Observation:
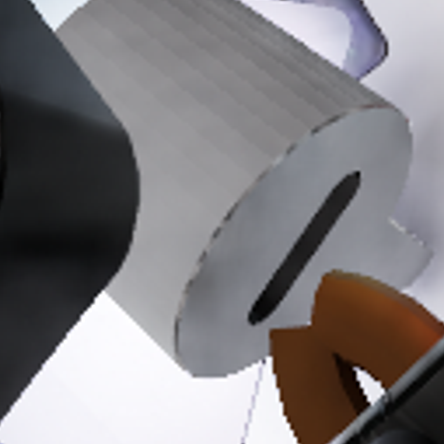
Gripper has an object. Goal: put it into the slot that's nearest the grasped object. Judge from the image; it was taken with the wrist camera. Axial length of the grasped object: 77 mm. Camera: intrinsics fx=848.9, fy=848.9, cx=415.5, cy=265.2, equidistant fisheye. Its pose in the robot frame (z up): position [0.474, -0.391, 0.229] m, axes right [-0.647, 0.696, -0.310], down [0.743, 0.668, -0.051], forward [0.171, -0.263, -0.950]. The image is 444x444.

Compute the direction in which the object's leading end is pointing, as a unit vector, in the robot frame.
[-0.08, -0.99, -0.09]
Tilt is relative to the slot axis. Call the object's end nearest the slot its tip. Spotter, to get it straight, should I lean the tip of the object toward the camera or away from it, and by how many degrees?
Toward the camera, 3°
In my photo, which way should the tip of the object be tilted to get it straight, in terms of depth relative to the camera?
Toward the camera
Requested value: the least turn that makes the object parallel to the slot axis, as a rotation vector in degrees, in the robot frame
[-5, -1, 10]
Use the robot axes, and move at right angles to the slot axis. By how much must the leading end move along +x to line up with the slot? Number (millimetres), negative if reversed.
-3.2
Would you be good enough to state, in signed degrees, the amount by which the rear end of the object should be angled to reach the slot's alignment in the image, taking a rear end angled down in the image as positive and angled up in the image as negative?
-11°
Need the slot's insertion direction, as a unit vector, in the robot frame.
[0.10, -1.00, 0.00]
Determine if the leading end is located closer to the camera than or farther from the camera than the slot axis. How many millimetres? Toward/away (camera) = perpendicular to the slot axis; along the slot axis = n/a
15.6 mm closer
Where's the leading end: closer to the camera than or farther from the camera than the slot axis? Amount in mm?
15.6 mm closer
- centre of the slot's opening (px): [304, 250]
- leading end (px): [302, 300]
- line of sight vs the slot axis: 67°
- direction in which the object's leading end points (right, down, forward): [-0.61, -0.72, 0.33]
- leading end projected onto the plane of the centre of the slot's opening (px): [253, 258]
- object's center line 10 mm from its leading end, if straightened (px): [345, 336]
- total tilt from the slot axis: 12°
